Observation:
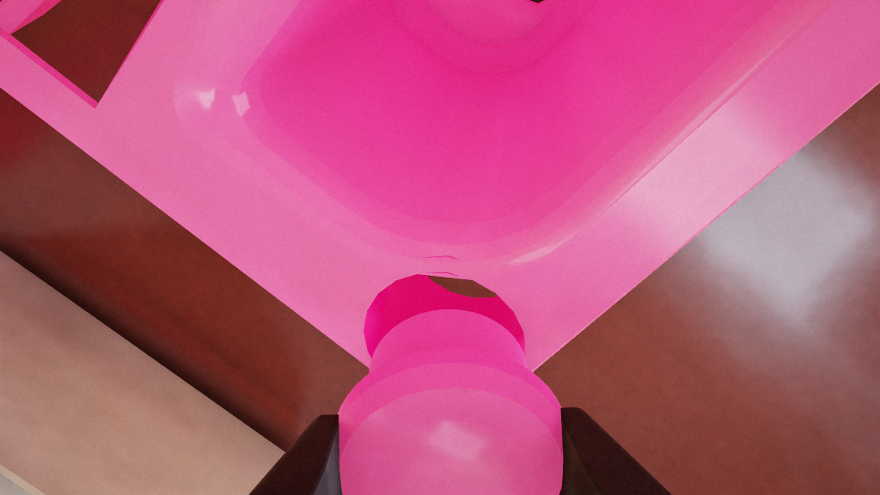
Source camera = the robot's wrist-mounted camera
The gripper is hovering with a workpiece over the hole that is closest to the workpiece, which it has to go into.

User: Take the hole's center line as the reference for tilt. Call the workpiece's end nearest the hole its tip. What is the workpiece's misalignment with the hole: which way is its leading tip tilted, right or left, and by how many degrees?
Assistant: Left, 11 degrees
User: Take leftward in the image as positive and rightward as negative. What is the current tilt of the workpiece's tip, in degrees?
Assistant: 11°
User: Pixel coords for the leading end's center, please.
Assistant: [448, 375]
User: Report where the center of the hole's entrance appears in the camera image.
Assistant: [443, 341]
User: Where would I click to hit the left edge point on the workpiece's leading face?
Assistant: [370, 360]
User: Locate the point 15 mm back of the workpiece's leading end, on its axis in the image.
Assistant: [450, 448]
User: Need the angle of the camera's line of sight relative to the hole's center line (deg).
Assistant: 36
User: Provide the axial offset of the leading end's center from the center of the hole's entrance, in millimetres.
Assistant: 7.8
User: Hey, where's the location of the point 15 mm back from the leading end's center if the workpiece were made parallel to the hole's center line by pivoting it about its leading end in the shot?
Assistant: [428, 446]
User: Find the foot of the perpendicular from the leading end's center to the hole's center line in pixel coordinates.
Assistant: [433, 372]
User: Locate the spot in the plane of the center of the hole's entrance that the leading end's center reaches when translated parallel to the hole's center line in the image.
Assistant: [457, 343]
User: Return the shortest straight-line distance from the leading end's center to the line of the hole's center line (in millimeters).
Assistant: 2.1
